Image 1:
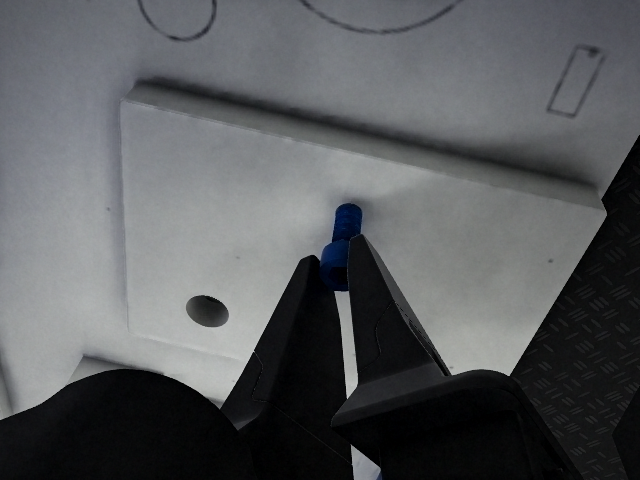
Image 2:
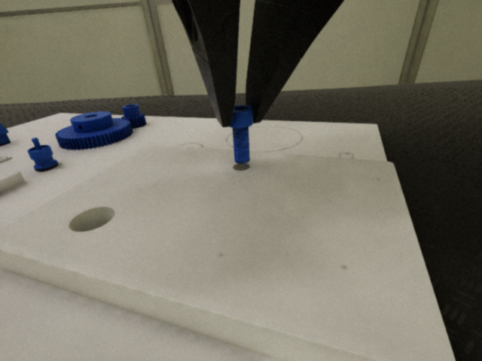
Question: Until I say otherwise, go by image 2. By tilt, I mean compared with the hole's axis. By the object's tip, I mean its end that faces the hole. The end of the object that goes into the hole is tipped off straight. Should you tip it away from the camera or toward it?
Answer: toward

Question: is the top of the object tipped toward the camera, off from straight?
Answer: yes

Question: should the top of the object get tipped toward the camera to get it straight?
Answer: no

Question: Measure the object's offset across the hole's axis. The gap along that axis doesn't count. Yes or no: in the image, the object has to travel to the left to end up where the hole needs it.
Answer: Yes

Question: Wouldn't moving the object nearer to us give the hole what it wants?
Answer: Yes

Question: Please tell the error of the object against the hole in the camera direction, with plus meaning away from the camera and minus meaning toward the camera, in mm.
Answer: +2 mm

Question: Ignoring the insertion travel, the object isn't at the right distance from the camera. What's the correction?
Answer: Bring it closer to the camera.
